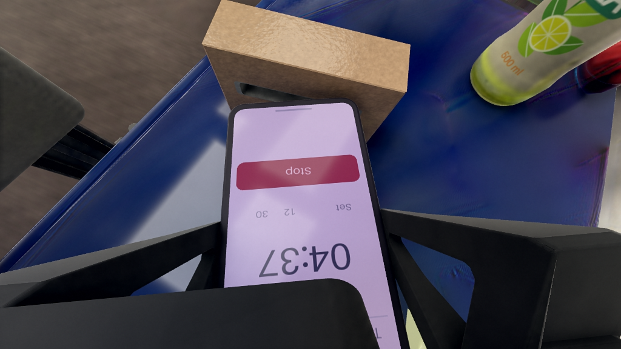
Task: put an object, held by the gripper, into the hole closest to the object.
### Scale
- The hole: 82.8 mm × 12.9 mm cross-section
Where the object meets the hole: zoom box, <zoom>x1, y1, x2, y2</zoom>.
<zoom>130, 0, 440, 310</zoom>
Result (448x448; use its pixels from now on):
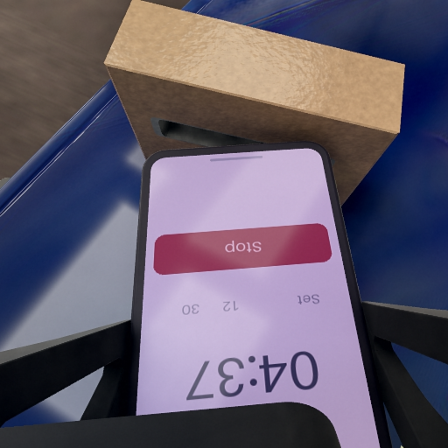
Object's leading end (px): (236, 149)
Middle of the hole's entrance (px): (243, 146)
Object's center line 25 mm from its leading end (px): (239, 198)
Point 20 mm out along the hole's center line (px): (234, 182)
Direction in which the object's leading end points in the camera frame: [-0.09, -0.91, 0.40]
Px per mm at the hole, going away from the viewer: 1.2
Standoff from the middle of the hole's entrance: 12 mm
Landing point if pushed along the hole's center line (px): (242, 126)
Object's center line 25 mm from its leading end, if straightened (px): (223, 200)

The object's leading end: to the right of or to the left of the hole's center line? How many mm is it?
3 mm left

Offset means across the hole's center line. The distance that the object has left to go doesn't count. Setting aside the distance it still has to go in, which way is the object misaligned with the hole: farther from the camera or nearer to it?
Nearer

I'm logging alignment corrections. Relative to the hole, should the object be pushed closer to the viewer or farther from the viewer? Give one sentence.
It should be pushed farther from the viewer.

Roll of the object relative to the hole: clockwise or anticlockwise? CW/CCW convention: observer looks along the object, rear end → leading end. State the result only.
Anticlockwise

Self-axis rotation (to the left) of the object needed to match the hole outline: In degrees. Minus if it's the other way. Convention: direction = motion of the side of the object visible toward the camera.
-6

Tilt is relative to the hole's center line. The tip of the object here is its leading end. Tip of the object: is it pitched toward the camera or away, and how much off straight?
Away, 9°
